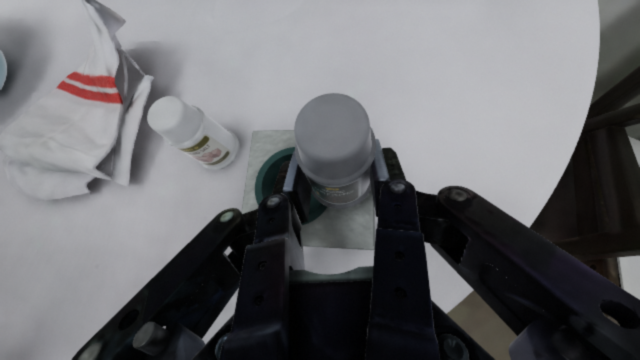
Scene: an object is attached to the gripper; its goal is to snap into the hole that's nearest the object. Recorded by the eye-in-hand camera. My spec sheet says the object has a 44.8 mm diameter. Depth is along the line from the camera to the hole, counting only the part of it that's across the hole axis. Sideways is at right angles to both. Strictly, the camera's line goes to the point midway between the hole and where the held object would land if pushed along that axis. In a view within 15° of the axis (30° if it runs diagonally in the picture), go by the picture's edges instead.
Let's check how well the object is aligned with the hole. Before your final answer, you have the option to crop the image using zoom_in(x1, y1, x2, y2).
zoom_in(180, 80, 460, 360)
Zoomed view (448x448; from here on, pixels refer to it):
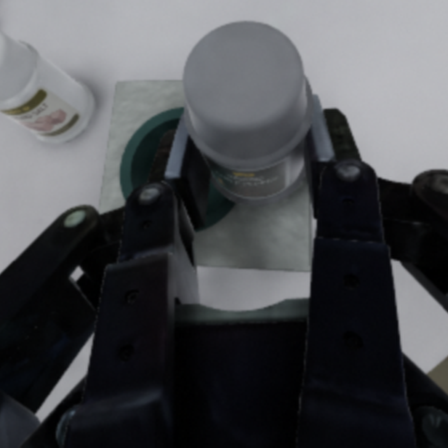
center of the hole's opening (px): (181, 167)
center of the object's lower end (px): (256, 154)
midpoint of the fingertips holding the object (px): (250, 127)
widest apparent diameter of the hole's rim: 108 px
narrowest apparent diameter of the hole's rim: 101 px
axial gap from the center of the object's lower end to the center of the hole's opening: 5.8 mm
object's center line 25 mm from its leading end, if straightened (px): (253, 134)
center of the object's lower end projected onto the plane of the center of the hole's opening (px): (256, 157)
